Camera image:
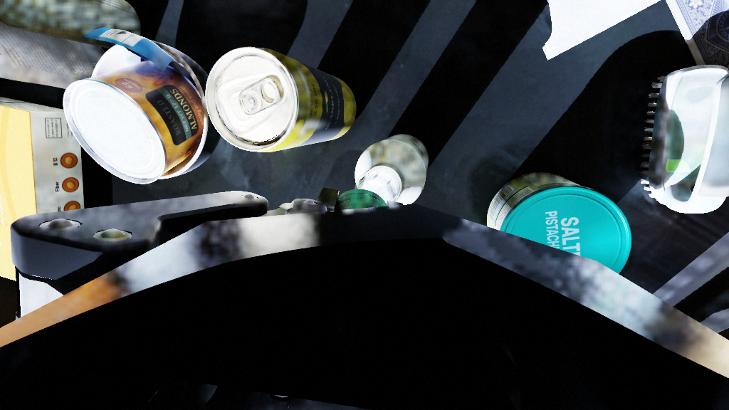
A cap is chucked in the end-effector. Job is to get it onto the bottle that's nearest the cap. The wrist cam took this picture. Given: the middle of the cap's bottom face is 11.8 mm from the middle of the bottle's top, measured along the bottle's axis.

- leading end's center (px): [360, 210]
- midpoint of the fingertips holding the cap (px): [359, 215]
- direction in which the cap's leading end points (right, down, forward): [0.08, -0.63, 0.77]
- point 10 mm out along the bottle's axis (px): [368, 202]
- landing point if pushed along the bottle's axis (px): [365, 204]
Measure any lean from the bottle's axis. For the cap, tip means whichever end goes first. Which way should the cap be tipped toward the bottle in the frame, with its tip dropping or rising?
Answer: dropping
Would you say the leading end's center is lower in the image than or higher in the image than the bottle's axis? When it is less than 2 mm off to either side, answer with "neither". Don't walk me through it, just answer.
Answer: lower
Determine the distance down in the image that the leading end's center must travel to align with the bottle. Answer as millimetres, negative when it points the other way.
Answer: -3.7
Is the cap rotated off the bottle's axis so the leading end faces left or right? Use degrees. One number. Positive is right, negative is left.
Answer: -6
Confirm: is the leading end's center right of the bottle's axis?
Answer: no
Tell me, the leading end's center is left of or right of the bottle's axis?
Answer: left
